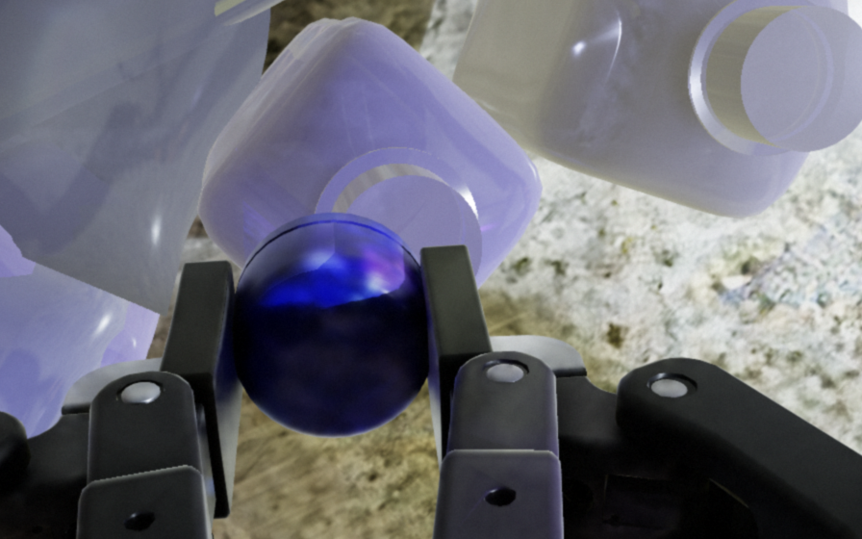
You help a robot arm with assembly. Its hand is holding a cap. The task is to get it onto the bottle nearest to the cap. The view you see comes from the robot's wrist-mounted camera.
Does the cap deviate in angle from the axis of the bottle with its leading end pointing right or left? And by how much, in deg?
Right, 3.8°
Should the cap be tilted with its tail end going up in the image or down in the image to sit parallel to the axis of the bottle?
Up
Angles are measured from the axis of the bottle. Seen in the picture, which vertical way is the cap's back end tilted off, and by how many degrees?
Down, 12.8°
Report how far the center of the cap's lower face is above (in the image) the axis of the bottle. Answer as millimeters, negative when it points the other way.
-5
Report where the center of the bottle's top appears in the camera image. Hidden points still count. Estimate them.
(409, 249)
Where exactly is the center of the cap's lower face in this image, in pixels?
(332, 300)
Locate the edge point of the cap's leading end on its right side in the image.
(428, 300)
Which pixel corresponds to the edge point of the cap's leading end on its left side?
(236, 301)
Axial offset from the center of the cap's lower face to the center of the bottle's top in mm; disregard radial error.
Hard to tell when looking along the axis: about 0 to 21 mm. A side view would help.
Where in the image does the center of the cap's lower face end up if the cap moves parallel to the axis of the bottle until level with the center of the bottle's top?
(326, 278)
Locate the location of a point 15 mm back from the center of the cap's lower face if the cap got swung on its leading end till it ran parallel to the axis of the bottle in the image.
(340, 324)
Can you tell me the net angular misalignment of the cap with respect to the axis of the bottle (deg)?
13.4°
